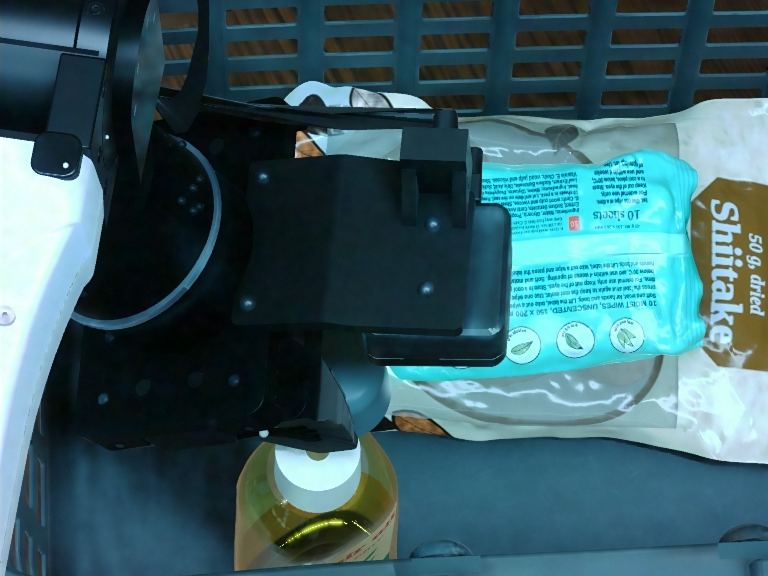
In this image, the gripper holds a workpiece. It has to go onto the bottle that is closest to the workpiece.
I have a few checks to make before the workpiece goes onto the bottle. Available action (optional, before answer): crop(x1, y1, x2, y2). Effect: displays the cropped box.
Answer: crop(200, 280, 470, 550)
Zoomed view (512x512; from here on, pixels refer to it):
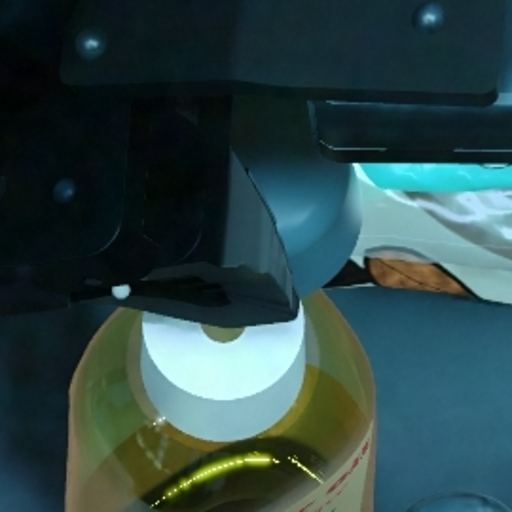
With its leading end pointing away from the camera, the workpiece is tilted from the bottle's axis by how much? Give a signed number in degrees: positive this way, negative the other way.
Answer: -0.4
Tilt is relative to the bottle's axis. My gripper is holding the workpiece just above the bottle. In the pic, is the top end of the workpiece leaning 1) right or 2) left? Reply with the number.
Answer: 2
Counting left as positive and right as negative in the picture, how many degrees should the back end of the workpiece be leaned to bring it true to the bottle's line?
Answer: -6.7°
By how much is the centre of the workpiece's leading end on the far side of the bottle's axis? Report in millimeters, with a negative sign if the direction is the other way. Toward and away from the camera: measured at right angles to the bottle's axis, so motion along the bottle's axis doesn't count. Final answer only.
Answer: +17.1
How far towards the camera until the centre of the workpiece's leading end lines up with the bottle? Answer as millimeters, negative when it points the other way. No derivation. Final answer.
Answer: +17.1
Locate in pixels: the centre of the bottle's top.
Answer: (223, 320)
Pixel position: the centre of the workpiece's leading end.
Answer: (264, 213)
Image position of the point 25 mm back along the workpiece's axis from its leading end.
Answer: (248, 161)
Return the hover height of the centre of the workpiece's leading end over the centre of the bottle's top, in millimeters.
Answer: 7.0 mm
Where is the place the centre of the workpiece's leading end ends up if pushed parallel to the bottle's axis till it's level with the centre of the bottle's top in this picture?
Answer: (264, 227)
